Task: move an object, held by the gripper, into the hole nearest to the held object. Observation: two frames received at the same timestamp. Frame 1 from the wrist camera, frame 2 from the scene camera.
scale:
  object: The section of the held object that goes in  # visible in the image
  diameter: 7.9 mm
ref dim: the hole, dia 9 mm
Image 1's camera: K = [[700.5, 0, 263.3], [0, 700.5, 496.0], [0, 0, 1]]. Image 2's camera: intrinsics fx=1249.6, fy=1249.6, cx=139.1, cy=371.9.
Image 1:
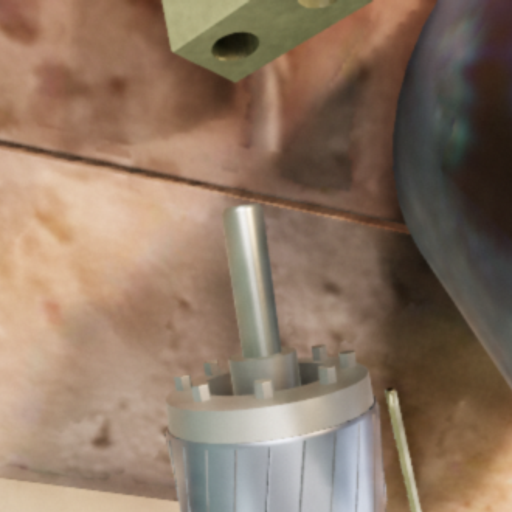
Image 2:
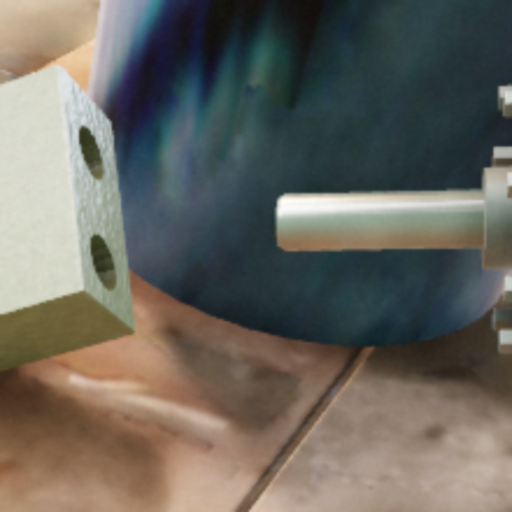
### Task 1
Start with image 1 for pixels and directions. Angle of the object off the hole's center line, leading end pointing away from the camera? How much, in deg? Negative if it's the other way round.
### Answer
-16

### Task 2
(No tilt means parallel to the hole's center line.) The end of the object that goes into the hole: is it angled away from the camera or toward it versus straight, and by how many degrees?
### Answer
Toward the camera, 16°

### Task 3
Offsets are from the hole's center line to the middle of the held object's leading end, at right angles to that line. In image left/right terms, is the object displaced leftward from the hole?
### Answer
Yes

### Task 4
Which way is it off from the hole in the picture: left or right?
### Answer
Left

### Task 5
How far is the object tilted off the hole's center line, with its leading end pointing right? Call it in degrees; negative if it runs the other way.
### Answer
3

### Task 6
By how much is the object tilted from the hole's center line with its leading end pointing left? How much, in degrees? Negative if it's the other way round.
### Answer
-3
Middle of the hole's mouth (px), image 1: (235, 47)
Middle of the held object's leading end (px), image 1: (241, 206)
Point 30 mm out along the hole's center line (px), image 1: (264, 210)
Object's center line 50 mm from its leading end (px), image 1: (276, 456)
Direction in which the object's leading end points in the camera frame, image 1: [-0.14, -0.92, -0.35]
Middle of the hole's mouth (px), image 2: (103, 262)
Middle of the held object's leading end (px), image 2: (278, 222)
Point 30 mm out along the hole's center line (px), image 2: (291, 205)
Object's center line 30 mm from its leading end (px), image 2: (498, 218)
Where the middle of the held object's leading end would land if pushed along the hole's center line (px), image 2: (98, 276)
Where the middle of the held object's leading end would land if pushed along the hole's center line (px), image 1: (213, 51)
